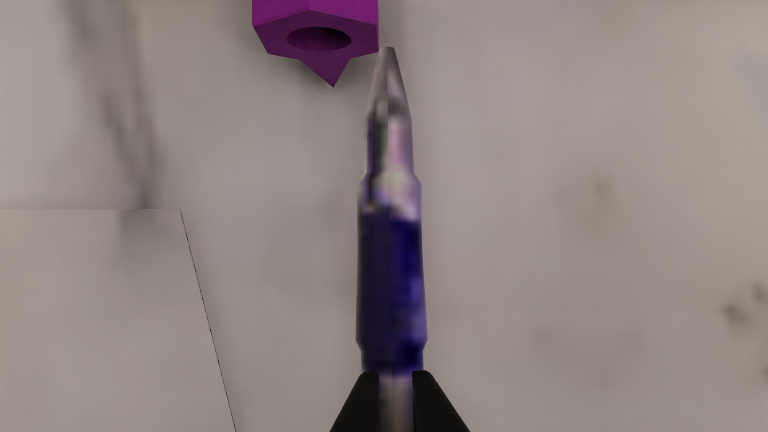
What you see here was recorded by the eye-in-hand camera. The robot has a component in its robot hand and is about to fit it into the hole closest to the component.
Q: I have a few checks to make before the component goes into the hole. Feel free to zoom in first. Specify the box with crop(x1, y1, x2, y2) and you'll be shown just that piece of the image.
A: crop(210, 0, 530, 320)
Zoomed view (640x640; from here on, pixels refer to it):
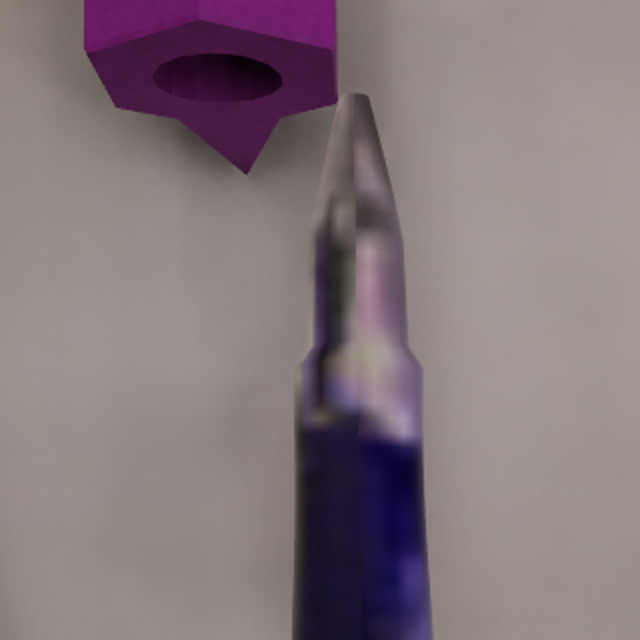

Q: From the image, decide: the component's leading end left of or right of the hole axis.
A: right

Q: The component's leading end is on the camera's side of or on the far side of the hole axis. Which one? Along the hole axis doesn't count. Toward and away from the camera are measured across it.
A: camera's side

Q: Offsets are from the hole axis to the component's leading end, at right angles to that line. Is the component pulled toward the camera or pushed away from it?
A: pulled

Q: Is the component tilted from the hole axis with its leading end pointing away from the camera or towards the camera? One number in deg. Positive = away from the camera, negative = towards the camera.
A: -1

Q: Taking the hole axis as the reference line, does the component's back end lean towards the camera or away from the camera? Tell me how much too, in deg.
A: away, 1 degree

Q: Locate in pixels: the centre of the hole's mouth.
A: (217, 80)

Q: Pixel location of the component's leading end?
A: (353, 97)

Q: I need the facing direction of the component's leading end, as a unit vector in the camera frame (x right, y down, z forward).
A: [-0.02, -1.00, 0.08]

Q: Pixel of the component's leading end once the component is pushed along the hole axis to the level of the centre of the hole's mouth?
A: (352, 41)

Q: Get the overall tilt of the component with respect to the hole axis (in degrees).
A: 1 degree

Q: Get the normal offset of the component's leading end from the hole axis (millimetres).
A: 16.5 mm
